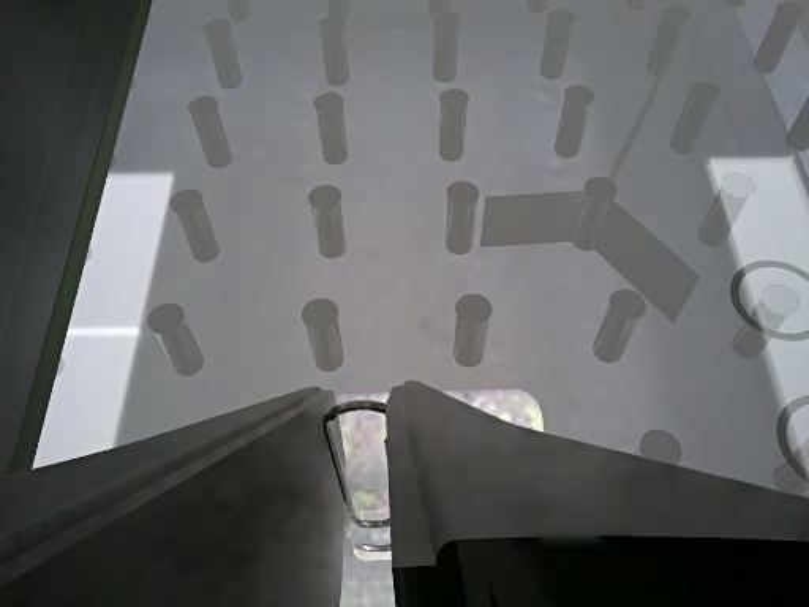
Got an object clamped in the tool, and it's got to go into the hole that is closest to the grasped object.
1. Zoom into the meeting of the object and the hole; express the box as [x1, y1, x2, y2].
[270, 357, 520, 607]
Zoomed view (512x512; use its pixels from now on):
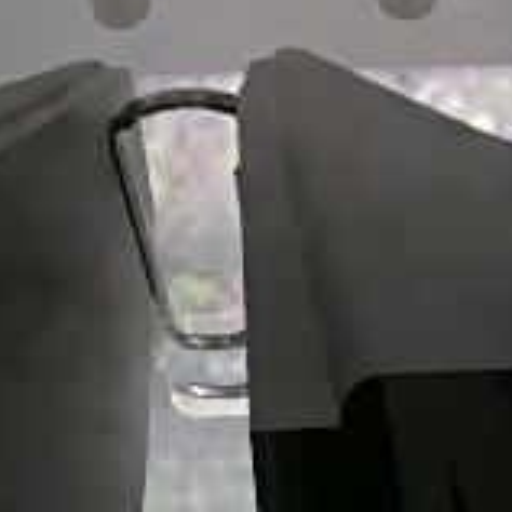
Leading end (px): (232, 394)
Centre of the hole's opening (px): (269, 326)
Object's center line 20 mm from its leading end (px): (201, 250)
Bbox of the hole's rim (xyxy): [187, 304, 353, 348]
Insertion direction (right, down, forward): [0.01, 0.55, 0.83]
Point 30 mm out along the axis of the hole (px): (258, 107)
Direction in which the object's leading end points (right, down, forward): [0.05, 0.60, 0.80]
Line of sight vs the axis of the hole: 18°
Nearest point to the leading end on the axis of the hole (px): (269, 322)

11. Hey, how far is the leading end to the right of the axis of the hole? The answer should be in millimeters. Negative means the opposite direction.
-2.5

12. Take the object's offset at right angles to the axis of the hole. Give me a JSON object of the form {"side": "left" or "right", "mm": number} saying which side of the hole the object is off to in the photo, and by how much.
{"side": "left", "mm": 2.5}

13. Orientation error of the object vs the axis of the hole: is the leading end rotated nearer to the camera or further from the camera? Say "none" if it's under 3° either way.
Nearer

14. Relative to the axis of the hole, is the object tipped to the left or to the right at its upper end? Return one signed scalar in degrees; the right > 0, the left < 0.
-2

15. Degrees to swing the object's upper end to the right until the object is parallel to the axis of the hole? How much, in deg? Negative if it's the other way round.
2

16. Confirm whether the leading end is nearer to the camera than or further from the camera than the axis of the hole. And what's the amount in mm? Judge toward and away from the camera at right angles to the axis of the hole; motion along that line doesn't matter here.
3.9 mm nearer

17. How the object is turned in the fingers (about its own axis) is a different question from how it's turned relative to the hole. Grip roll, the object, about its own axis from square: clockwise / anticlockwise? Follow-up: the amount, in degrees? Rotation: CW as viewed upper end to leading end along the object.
0°
